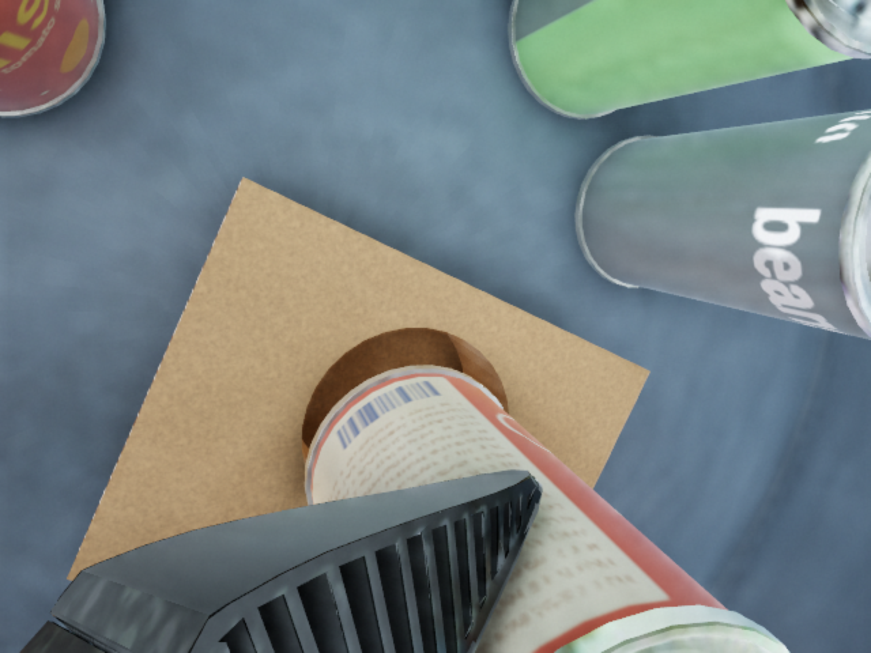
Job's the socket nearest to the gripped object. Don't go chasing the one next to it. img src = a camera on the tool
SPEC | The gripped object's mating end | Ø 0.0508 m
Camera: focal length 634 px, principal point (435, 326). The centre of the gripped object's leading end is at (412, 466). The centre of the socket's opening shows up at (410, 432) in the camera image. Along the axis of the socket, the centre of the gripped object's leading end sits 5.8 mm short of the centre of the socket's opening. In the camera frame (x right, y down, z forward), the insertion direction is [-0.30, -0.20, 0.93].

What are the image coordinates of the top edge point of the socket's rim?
(409, 327)
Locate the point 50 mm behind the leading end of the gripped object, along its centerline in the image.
(499, 603)
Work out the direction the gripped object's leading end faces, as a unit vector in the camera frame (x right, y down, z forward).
[-0.32, -0.25, 0.92]
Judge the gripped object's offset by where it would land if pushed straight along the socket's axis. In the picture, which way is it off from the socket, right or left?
left
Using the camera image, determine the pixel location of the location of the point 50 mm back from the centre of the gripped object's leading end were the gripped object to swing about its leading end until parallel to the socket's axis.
(494, 590)
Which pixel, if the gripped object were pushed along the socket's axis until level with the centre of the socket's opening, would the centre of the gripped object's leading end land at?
(406, 457)
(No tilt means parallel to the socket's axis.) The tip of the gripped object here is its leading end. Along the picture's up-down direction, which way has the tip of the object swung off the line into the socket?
Upward
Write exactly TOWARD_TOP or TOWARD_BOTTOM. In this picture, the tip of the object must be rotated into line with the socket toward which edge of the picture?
TOWARD_BOTTOM
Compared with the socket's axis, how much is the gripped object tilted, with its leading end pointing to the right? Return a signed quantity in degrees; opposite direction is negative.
-1
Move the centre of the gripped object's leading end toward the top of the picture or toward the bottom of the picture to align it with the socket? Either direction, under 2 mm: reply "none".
up
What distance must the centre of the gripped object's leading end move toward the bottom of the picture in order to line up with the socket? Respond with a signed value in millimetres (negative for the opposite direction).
-6.3
